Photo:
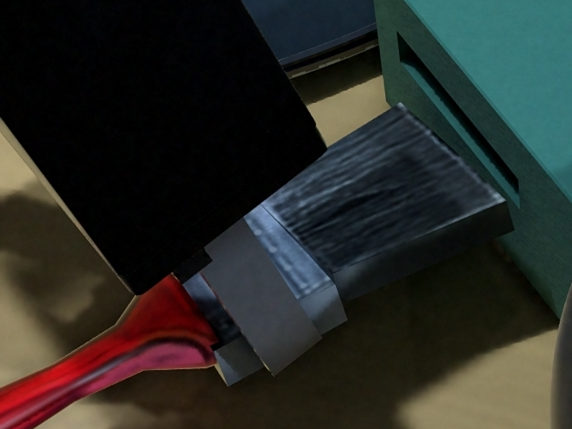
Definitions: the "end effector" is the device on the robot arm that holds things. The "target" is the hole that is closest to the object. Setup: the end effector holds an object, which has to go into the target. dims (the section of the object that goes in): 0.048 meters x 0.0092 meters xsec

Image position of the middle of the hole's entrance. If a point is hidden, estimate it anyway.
(457, 118)
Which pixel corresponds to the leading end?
(457, 163)
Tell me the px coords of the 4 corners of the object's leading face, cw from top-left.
(402, 100), (506, 200), (515, 230), (411, 130)
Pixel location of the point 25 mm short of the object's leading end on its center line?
(363, 216)
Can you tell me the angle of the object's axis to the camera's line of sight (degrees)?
75
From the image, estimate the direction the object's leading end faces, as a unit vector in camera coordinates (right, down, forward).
[0.85, -0.48, 0.24]
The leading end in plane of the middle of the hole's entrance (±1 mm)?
No
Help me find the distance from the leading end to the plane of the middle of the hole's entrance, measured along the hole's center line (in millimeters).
4.1
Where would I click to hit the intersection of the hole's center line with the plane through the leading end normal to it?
(441, 126)
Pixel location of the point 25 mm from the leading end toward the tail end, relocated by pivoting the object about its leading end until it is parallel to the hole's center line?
(363, 215)
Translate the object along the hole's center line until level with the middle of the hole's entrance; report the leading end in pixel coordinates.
(472, 155)
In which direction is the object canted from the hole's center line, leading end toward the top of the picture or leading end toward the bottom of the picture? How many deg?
0°
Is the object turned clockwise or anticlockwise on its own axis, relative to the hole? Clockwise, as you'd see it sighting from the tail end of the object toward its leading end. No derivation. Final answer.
Anticlockwise
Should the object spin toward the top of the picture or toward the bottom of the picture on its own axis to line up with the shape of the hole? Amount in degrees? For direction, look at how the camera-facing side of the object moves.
18° down
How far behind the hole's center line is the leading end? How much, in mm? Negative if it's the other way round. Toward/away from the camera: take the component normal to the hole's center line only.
3.5
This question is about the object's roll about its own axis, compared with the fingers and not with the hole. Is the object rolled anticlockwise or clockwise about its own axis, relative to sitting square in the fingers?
Anticlockwise
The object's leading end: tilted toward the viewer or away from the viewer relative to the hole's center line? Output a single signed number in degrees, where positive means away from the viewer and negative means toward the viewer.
-1
